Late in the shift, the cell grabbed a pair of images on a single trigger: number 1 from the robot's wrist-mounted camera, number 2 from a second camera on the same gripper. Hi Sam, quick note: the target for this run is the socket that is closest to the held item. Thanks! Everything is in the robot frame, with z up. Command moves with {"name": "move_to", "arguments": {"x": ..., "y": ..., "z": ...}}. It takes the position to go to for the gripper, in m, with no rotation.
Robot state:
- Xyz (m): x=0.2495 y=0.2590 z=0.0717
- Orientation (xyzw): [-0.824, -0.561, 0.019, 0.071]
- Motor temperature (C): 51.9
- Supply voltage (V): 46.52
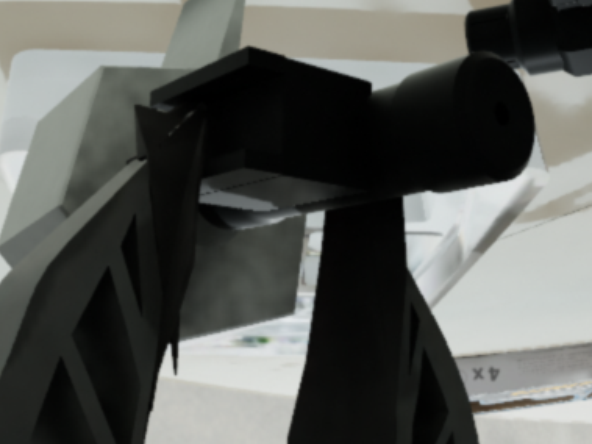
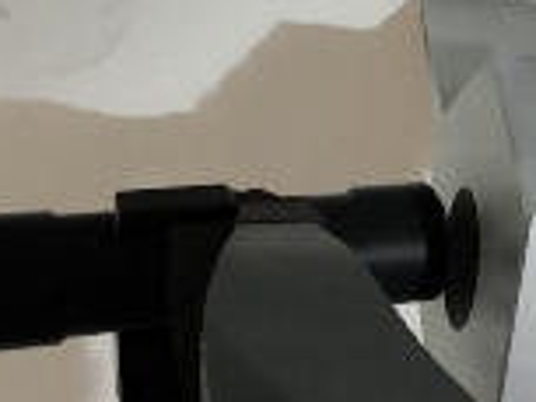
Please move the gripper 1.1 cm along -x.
{"name": "move_to", "arguments": {"x": 0.2385, "y": 0.2590, "z": 0.0717}}
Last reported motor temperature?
51.9 C
